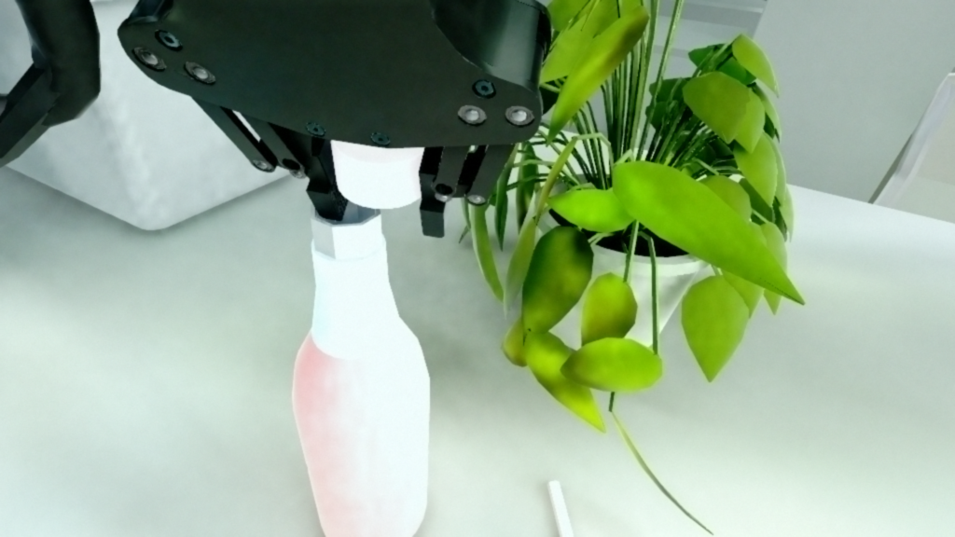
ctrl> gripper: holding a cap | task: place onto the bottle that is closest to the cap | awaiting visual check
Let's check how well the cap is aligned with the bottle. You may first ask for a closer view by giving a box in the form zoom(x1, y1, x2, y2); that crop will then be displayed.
zoom(300, 100, 540, 340)
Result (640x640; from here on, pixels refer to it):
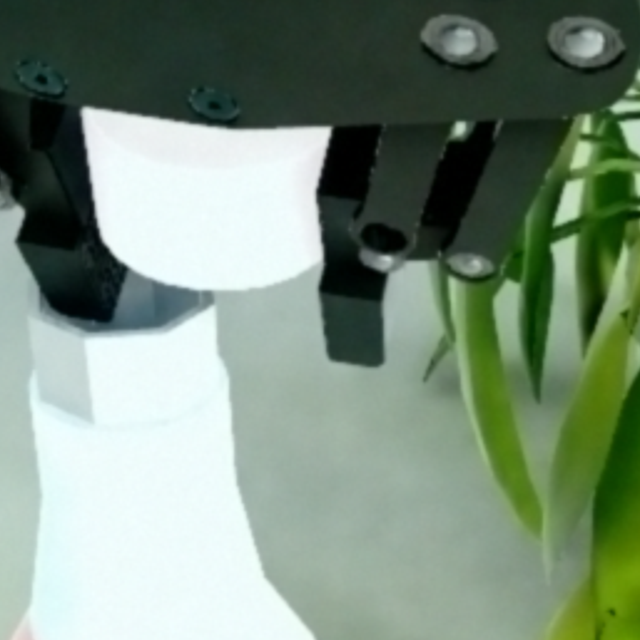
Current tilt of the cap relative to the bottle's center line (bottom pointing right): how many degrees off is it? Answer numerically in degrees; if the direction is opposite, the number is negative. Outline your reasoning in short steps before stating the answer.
Bottom at [222, 214]
10 mm back along its center line: [218, 145]
If it were straight, that would be at [218, 138]
The difference has a component of 1.7 px left
At about 8.52 px/mm, that's 1.7 / 8.52 = 0.2 mm
Its top leans asin(0.2 / 10) = 1° that way, so its bottom points right
So: 1
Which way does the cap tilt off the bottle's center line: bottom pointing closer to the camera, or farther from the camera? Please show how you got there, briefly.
If it were straight, the cap would be seen about 65° from end-on
It's seen about 54° from end-on
Its top leans 65 - 54 = 11° closer to the camera, so its bottom points farther from the camera
So: farther
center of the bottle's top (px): [120, 291]
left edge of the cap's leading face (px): [97, 219]
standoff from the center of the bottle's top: 11.6 mm
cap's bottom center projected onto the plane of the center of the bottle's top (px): [225, 296]
